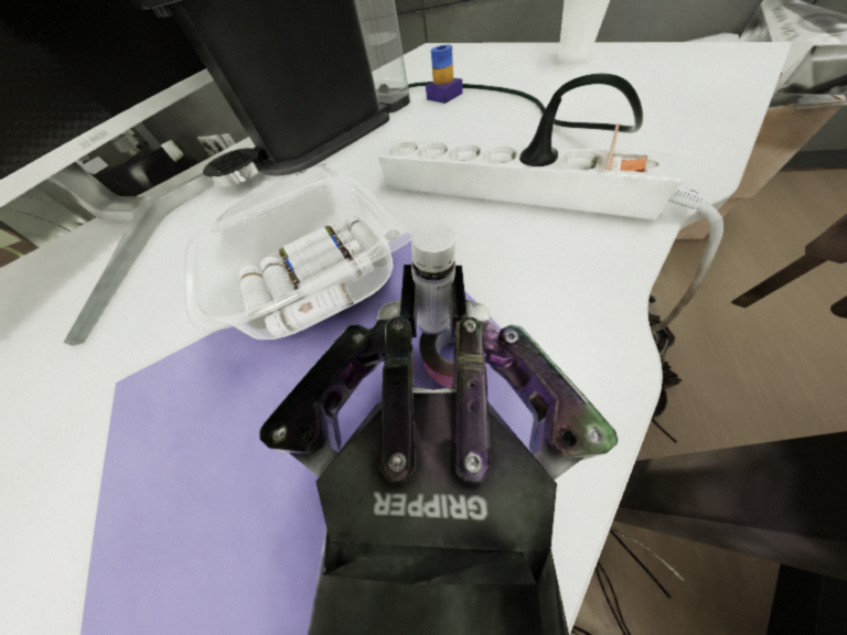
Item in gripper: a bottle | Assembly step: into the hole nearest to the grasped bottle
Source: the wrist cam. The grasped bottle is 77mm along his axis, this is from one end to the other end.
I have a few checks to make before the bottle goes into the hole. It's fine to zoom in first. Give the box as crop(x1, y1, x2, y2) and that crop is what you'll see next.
crop(340, 250, 500, 410)
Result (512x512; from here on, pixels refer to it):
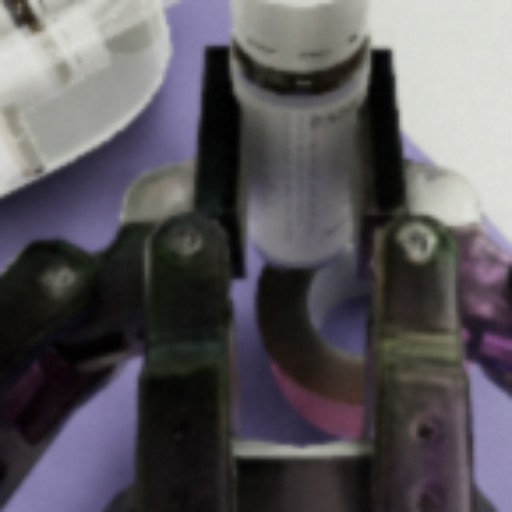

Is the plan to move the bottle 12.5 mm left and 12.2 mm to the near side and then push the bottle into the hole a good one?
Not yet. That move goes the wrong way. Swing the bottle's tail end 6° left, pivoting on its lower end. Move the bottle 12.5 mm right and 12.2 mm to the near side. Then push it straight in.
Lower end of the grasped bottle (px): (299, 231)
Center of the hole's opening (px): (366, 298)
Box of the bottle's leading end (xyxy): [248, 189, 351, 276]
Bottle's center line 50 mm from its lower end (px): (299, 80)
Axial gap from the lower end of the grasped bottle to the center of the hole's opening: 13.5 mm
